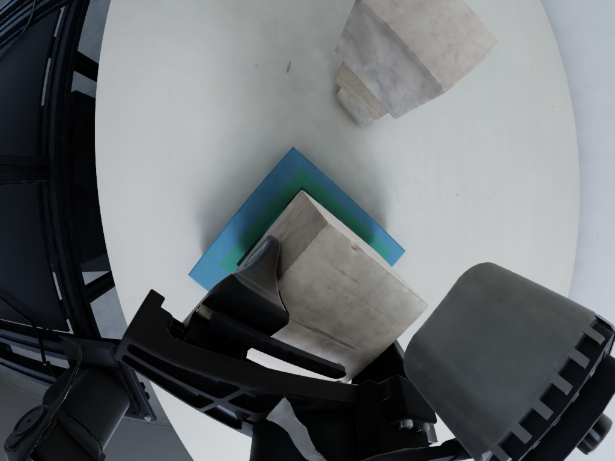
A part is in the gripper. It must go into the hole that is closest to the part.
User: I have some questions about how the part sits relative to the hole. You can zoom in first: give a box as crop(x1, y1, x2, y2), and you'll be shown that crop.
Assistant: crop(150, 60, 410, 320)
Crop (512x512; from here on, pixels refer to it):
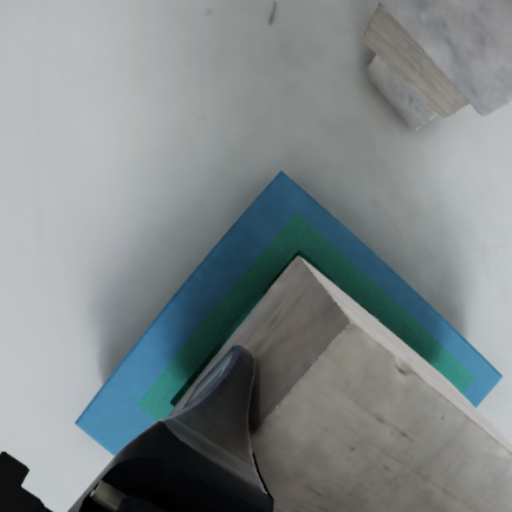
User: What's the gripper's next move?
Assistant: Tilt the part's back end 10 deg towards the camera, pivoting on its leading end. Twist it 2 deg clockwise, as seen from its back end. Shift the part 1 mm away from the camera. Then slide it straight in.
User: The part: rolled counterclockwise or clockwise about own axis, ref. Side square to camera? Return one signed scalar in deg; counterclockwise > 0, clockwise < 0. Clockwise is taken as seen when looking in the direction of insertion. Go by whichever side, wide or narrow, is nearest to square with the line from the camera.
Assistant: 30
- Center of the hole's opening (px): [310, 392]
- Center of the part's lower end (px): [311, 397]
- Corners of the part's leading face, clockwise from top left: [297, 253], [446, 377], [322, 511], [166, 415]
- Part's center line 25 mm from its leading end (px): [323, 428]
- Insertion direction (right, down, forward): [-0.10, -0.16, 0.98]
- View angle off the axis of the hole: 16 deg
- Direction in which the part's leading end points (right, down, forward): [-0.16, -0.32, 0.93]
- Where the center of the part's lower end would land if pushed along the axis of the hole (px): [308, 390]
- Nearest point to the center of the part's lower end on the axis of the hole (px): [312, 399]
